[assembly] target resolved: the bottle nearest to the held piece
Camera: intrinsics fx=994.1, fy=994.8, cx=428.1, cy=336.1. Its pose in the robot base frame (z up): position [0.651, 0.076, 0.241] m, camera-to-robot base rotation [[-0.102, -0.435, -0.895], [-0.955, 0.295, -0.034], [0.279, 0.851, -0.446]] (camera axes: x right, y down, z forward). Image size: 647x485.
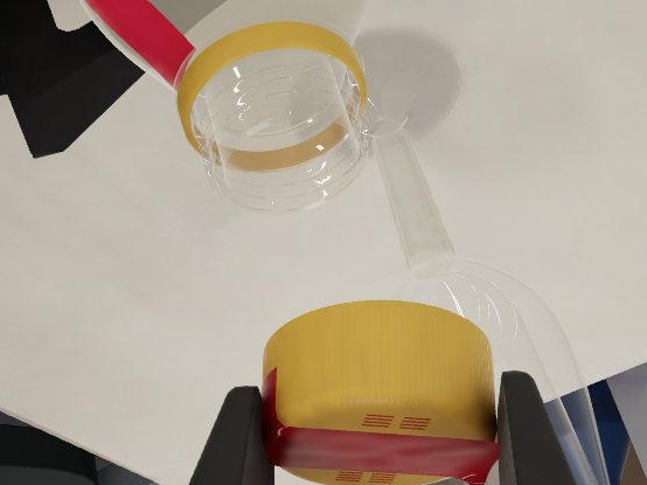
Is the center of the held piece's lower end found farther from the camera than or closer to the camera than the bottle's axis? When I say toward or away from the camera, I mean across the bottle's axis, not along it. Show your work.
Leading end at [378, 359], bottle at [293, 167]
Gap along the axis ≈ 42.2 mm
Pushed straight on, it lands at [306, 116]
Its miss has a component of 46.1 px closer to the camera
Scale that way ≈ 4.2 px/mm
Offset = 46.1 / 4.2 = 11.0 mm
So: Closer

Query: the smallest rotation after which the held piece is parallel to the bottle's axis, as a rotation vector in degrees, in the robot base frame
[13, -3, 0]

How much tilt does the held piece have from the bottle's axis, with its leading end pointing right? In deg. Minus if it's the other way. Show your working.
Leading end at [378, 359]
10 mm back along its center line: [379, 430]
If it were straight, that would be at [398, 428]
The difference has a component of 18.7 px left
At about 7.97 px/mm, that's 18.7 / 7.97 = 2.3 mm
Its back end leans asin(2.3 / 10) = 13° that way, so its leading end points right
So: +13

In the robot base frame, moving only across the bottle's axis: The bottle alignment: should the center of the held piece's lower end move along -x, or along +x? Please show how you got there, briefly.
Move right ≈ -4.0 mm, along [-0.04, -1.00, 0.00]
Move farther from the camera ≈ 11.0 mm, along [-1.00, 0.04, 0.00]
x: -4.0 × -0.04 + 11.0 × -1.0 = -10.8 mm
So: -x

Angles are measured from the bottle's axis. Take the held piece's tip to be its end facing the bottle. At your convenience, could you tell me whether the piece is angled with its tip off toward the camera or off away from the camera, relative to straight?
Away

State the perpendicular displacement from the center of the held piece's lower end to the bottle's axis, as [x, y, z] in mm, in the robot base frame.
[-10.8, 4.4, 0.0]

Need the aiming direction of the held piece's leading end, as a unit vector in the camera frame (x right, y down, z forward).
[-0.04, -0.87, 0.49]
